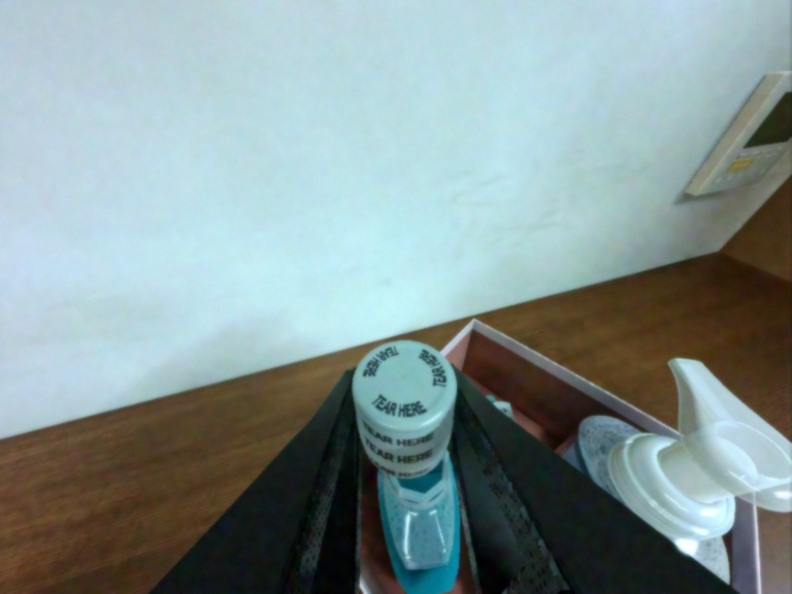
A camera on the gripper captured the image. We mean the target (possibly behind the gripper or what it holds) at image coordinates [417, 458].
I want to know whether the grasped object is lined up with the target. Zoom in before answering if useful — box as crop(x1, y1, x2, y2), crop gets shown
crop(300, 320, 530, 550)
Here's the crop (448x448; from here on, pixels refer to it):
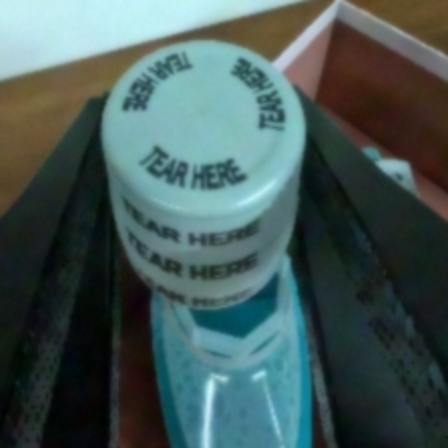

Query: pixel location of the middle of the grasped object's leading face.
[204, 214]

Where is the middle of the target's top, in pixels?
[229, 271]

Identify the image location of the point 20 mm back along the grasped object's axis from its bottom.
[203, 156]

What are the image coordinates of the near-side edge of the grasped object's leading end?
[200, 311]

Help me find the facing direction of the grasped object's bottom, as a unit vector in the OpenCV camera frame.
[0.03, 0.80, 0.60]

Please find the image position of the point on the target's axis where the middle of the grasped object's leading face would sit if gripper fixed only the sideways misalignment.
[232, 236]

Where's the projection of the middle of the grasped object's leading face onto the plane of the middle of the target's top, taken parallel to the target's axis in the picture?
[205, 251]

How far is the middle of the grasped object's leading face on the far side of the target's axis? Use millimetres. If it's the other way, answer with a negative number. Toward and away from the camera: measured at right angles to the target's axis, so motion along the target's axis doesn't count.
3.5

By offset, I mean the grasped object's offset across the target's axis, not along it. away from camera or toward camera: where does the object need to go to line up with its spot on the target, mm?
toward camera, 3.5 mm

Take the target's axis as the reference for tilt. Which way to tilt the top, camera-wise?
Toward the camera.
